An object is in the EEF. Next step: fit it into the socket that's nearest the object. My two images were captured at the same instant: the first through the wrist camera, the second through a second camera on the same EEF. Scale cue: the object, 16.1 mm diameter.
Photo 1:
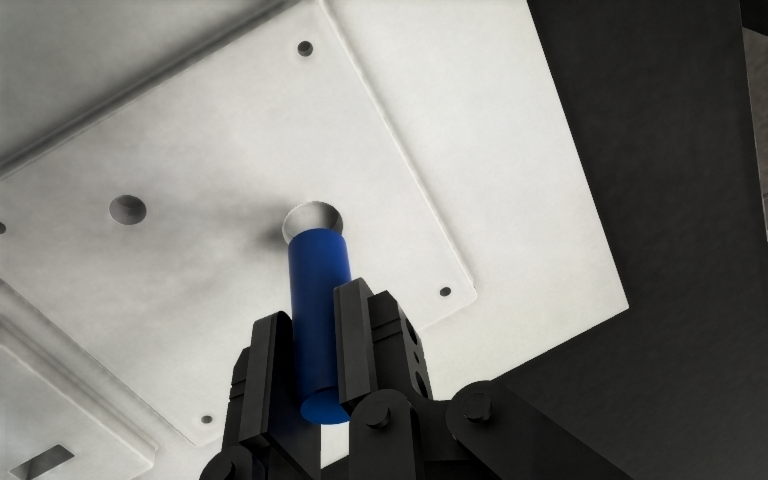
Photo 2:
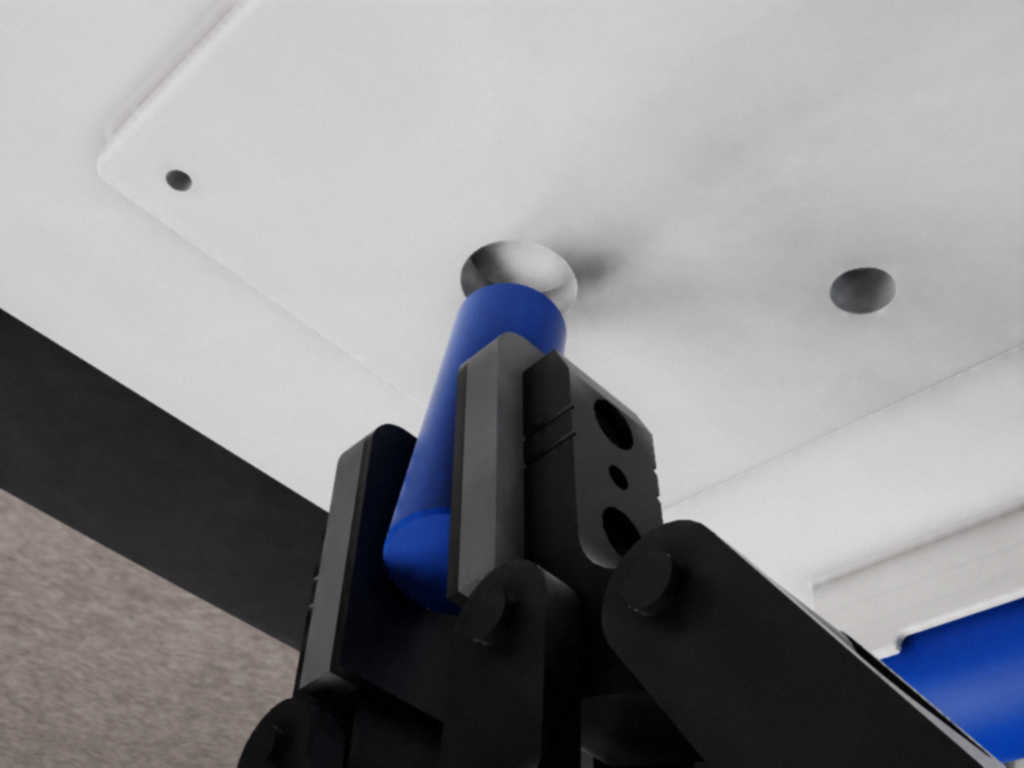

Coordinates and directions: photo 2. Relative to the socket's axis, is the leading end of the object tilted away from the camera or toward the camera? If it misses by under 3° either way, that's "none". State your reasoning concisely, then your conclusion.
If it were straight, the object would be seen about 46° from end-on
It's seen about 33° from end-on
Its rear end leans 46 - 33 = 13° toward the camera, so its leading end points away from the camera
=> away

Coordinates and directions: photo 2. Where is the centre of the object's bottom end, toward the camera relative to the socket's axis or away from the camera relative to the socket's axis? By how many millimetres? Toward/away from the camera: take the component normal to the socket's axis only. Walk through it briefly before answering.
Photo 2: leading end at (510, 330), socket at (518, 285)
Photo 1: leading end at (317, 248), socket at (313, 228)
Let g be the gap along the axis, d the offset away from photo 2's camera, and s the offset to the right in photo 2
s ≈ 0.0 mm
In photo 2 it looks 6.5 mm out along the axis: 0.69 g + 0.72 d = 6.5
In photo 1 it looks 5.5 mm out along the axis: 0.53 g - 0.7 d - 0.48 s = 5.5
Solving: g = 9.8 mm, d = -0.4 mm
=> toward, 0.4 mm

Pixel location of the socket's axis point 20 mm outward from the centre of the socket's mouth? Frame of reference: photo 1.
(323, 267)

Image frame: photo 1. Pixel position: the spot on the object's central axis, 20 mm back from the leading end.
(323, 304)

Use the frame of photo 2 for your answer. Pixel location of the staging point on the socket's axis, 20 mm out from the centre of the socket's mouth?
(501, 384)

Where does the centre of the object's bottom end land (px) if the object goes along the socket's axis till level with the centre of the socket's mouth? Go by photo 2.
(518, 283)

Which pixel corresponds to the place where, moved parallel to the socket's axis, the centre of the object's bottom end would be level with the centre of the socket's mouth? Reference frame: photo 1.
(312, 229)

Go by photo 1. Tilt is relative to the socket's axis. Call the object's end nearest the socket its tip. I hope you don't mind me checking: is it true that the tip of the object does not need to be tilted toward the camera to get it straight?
Yes

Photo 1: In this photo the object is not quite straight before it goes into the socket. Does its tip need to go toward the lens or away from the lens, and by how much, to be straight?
Away from the lens, 12°
